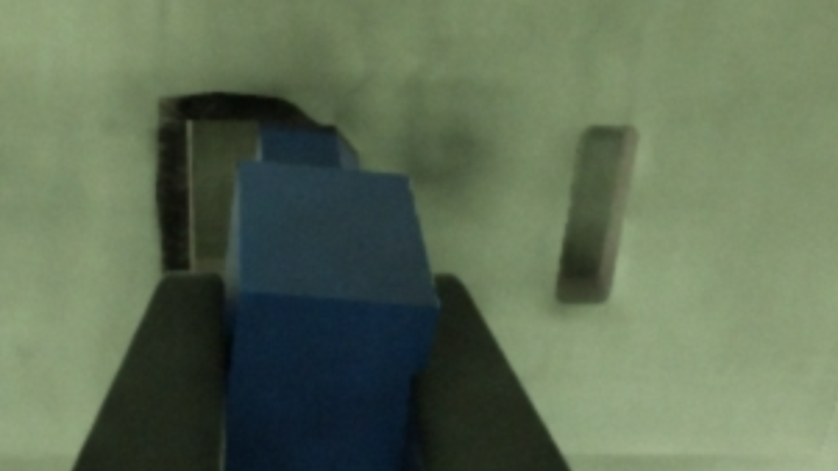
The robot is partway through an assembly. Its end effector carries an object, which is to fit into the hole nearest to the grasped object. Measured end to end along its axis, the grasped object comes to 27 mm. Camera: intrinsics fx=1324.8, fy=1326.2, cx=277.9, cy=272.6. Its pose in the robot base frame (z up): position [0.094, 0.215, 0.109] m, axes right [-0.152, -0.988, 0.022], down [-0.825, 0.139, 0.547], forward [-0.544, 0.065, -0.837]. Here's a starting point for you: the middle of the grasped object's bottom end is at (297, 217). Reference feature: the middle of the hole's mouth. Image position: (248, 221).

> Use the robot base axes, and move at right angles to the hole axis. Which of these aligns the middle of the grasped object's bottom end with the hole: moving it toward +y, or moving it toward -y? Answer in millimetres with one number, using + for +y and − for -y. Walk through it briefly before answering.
Move to the right ≈ -3.9 mm, along [-0.12, -0.99, 0.00]
Move further from the camera ≈ 2.5 mm, along [-0.99, 0.12, 0.00]
y: -3.9 × -0.99 + 2.5 × 0.12 = 4.2 mm
Final answer: 4.2
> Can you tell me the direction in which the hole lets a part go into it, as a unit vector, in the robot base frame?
[0.00, 0.00, -1.00]
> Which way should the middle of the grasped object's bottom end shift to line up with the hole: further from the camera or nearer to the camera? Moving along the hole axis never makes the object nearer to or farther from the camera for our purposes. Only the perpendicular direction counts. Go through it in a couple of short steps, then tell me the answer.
Leading end at (297, 217), hole at (248, 221)
Gap along the axis ≈ 3.8 mm
Pushed straight in, it lands at (295, 193)
Its miss has a component of 26.3 px nearer to the camera
Scale that way ≈ 10.6 px/mm
Offset = 26.3 / 10.6 = 2.5 mm
Final answer: Further
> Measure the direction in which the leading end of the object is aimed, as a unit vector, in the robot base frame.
[0.00, 0.01, -1.00]
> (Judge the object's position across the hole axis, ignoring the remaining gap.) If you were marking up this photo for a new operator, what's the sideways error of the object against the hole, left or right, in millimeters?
Right, 3.9 mm
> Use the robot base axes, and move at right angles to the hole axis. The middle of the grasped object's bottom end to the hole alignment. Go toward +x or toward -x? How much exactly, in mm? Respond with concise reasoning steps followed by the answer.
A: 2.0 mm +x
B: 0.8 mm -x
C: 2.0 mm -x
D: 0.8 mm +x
Move to the right ≈ -3.9 mm, along [-0.12, -0.99, 0.00]
Move further from the camera ≈ 2.5 mm, along [-0.99, 0.12, 0.00]
x: -3.9 × -0.12 + 2.5 × -0.99 = -2.0 mm
Final answer: C
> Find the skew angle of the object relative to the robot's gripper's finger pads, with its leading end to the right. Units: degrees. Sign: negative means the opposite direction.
0
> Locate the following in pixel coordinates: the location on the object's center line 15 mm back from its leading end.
(306, 328)
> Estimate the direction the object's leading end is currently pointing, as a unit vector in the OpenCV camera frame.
[-0.03, -0.55, 0.84]
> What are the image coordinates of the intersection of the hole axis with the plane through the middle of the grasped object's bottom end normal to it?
(248, 245)
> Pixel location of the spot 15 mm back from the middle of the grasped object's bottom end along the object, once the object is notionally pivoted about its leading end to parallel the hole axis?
(304, 328)
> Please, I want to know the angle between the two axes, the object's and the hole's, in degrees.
1
